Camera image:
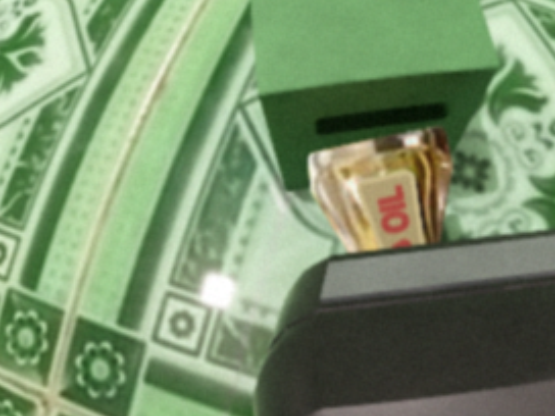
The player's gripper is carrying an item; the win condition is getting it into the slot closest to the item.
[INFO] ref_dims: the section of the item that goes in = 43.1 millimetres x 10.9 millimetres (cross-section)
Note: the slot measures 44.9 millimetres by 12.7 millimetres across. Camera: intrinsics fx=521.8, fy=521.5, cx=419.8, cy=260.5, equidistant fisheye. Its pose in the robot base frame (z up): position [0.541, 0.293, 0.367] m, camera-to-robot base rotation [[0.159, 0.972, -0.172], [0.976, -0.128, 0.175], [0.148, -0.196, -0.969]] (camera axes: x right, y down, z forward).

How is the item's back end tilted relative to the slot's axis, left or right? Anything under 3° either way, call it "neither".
neither

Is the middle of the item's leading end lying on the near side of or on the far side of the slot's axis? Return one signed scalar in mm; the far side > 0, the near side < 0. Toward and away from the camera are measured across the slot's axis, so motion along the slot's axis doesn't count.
-6

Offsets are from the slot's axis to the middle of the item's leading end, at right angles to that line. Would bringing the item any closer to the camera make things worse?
Yes

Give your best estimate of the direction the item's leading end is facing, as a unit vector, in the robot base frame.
[-1.00, -0.06, 0.07]

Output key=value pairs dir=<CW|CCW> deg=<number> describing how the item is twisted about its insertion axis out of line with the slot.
dir=CCW deg=10

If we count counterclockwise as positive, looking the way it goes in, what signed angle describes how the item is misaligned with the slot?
10°

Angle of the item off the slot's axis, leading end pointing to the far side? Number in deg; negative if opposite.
-4

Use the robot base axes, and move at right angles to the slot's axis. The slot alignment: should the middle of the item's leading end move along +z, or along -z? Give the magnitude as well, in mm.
-z, 5 mm

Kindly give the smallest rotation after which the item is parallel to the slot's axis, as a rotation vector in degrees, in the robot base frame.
[0, -4, -1]

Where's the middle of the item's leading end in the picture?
(376, 142)

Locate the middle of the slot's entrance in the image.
(384, 118)

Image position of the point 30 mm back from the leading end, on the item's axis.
(395, 236)

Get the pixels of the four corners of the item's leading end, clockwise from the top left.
(306, 152), (444, 122), (442, 134), (312, 161)

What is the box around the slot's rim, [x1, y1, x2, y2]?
[314, 101, 454, 136]

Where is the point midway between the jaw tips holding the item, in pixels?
(405, 298)

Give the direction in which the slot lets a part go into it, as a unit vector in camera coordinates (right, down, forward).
[-0.20, -0.97, 0.16]

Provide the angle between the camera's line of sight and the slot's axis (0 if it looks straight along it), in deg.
64°

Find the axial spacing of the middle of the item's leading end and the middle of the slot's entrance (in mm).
10 mm

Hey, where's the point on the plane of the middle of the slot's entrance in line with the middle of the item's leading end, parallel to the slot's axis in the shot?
(370, 112)

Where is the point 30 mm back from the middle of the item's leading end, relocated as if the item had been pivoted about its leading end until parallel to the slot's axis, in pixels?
(394, 235)

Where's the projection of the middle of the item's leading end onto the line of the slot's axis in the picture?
(390, 146)
